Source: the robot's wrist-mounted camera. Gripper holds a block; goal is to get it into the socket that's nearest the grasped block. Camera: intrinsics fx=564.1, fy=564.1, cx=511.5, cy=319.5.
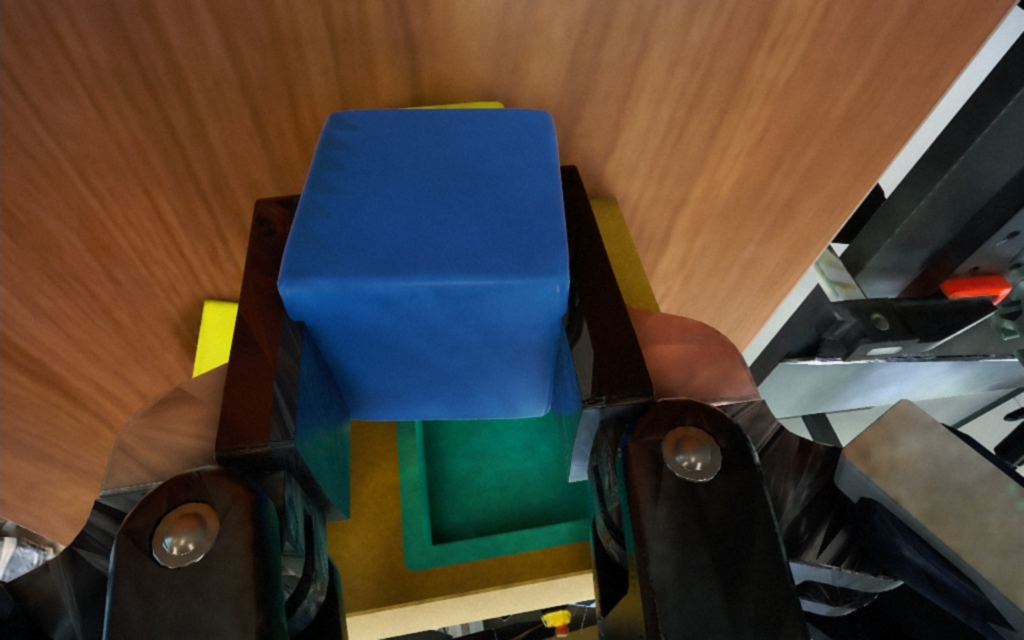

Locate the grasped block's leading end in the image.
[451, 334]
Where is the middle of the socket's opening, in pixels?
[502, 441]
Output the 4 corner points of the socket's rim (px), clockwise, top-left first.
[411, 378], [566, 356], [607, 515], [424, 546]
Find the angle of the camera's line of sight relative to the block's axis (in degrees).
35
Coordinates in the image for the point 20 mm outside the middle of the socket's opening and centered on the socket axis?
[501, 396]
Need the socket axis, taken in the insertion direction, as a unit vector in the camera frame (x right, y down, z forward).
[-0.01, 0.57, 0.82]
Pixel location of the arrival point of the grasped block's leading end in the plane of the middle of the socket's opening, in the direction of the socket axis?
[465, 425]
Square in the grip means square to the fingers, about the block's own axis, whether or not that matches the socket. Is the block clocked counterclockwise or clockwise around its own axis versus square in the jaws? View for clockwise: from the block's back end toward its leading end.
Clockwise
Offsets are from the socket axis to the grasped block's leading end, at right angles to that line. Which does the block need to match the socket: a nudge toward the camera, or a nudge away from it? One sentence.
It needs a nudge toward the camera.
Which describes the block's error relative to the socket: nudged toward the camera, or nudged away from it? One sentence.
It's nudged away from the camera.
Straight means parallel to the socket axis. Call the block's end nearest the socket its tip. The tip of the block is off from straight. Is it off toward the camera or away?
toward
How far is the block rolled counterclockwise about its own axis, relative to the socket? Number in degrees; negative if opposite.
-9
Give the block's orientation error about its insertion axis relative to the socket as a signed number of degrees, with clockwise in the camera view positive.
9°
